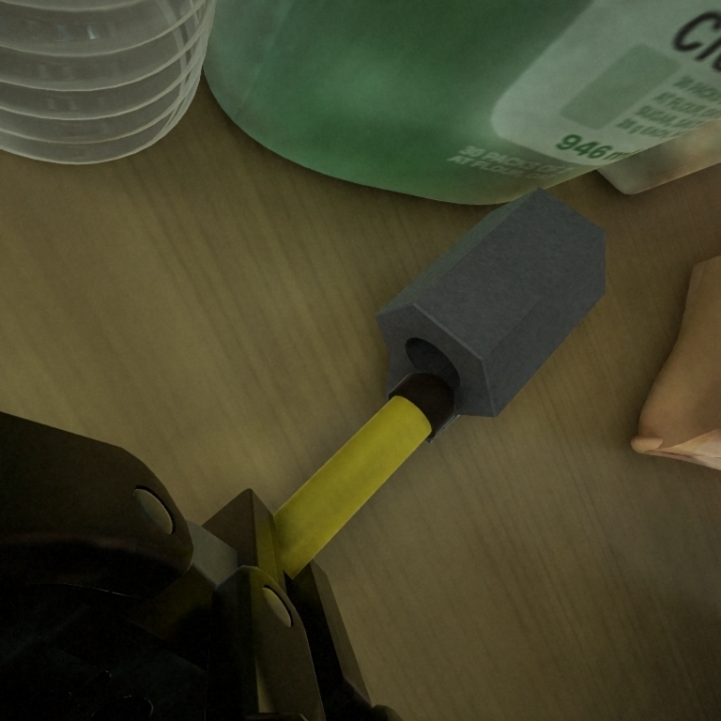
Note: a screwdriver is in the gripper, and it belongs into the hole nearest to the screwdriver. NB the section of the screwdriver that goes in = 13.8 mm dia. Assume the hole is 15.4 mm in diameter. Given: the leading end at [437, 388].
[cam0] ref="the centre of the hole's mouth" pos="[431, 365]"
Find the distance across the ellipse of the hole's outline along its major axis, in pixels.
71
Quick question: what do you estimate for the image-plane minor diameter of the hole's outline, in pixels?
31
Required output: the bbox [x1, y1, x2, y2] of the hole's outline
[405, 337, 460, 391]
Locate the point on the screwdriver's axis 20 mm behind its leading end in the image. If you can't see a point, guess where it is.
[377, 449]
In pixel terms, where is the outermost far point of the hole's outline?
[422, 375]
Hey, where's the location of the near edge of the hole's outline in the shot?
[443, 352]
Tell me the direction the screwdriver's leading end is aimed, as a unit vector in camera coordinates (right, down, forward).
[0.69, -0.62, 0.37]
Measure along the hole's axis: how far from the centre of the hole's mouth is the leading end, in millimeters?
1.3 mm
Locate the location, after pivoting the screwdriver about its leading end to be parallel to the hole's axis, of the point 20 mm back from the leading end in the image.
[377, 450]
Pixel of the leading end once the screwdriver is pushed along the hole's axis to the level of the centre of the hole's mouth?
[441, 384]
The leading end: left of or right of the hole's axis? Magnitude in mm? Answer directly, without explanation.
4.5 mm right
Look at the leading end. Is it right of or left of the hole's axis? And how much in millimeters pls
4.5 mm right
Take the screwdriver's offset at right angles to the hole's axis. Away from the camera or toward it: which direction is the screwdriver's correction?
Toward the camera.
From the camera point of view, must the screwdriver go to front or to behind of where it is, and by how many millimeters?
To front, 3.9 mm
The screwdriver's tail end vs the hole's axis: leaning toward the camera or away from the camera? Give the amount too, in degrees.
1 deg toward
